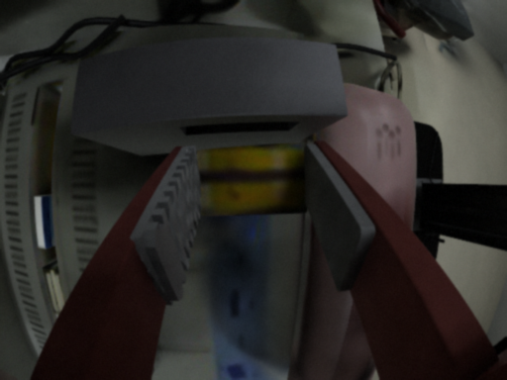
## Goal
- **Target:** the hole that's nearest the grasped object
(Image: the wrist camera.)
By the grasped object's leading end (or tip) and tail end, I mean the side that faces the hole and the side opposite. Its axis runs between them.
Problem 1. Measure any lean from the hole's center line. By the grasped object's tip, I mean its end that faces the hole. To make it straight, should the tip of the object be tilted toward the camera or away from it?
The tip should be tilted 3° away from the camera.

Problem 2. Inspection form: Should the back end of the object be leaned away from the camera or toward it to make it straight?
The back end should be leaned 3° toward the camera.

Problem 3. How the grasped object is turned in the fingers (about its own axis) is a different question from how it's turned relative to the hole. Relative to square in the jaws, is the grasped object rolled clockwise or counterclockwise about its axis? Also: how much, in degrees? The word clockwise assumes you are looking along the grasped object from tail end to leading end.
counterclockwise, 3°

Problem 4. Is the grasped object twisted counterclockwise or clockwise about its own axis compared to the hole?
counterclockwise

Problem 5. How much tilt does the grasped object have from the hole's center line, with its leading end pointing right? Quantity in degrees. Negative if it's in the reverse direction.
0

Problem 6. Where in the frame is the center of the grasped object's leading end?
[250, 146]

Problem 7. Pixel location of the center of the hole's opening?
[239, 127]

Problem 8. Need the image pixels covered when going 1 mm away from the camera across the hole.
0.7

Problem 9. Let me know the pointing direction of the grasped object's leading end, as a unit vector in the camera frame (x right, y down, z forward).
[-0.07, -0.99, -0.09]

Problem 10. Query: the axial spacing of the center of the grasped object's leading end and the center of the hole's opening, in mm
7 mm

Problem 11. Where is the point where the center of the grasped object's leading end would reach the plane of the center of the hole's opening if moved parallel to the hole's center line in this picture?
[249, 127]
